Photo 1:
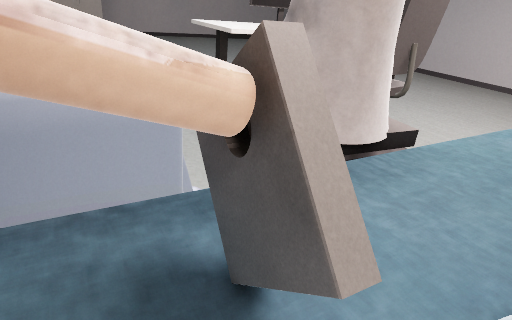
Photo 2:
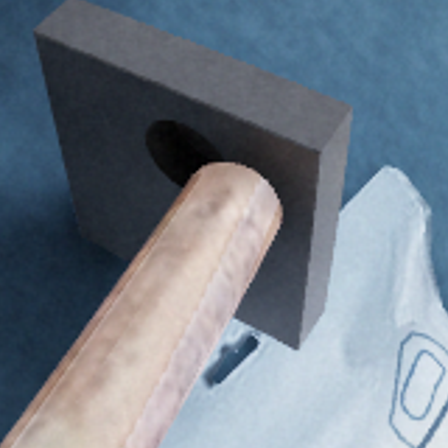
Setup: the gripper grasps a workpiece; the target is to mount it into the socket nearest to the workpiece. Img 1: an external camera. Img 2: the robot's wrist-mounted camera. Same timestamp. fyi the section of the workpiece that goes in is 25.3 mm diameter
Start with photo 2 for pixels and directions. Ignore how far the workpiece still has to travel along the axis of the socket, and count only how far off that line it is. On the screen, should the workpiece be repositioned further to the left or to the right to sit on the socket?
It should be repositioned further to the left.
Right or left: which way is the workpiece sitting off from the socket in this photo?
right
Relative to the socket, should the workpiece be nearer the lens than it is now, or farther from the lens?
Farther
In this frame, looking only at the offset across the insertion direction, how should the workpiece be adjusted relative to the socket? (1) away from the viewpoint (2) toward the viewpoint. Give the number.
1
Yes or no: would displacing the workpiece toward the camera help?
No
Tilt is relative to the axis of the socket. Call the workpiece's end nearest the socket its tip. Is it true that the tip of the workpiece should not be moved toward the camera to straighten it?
No
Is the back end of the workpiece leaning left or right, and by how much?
Right, 4°
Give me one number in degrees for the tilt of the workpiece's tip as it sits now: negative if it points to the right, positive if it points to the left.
+4°
